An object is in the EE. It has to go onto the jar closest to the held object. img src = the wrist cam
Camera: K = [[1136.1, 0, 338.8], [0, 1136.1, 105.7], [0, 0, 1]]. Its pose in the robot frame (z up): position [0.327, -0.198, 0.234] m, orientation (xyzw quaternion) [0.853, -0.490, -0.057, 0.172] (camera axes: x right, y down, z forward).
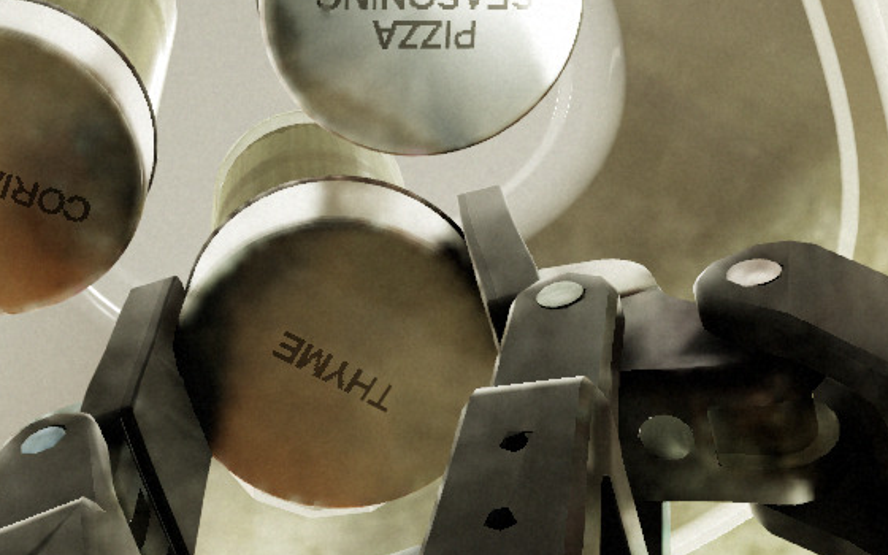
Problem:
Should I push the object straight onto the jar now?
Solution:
Not yet. Tilt the object's rear end 5 degrees right and 4 degrees farther from the camera, pivoting on its leading end. Move the object 2.8 mm left and 20.6 mm farther from the camera. Then push it straight on.

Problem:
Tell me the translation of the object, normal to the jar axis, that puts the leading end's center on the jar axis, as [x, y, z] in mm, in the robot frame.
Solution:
[-18.1, -10.1, 0.0]

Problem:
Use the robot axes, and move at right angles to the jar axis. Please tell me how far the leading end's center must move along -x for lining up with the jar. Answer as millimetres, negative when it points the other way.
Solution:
18.1

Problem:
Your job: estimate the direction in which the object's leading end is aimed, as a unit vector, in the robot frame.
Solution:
[0.00, -0.11, -0.99]

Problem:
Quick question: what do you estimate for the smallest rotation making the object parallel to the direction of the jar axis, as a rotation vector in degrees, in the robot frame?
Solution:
[6, 0, 0]

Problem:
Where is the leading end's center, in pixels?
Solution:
[338, 320]

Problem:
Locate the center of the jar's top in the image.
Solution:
[331, 419]

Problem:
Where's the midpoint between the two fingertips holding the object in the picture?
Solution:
[330, 294]

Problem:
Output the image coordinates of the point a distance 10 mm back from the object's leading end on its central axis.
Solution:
[337, 354]

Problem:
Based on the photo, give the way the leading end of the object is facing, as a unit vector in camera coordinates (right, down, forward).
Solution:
[0.02, -0.29, 0.96]

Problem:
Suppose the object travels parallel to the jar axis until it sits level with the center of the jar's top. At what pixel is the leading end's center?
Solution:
[336, 301]

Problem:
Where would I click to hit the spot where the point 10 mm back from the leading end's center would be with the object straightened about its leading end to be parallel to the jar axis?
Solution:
[344, 358]

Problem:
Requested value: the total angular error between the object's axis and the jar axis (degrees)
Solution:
6
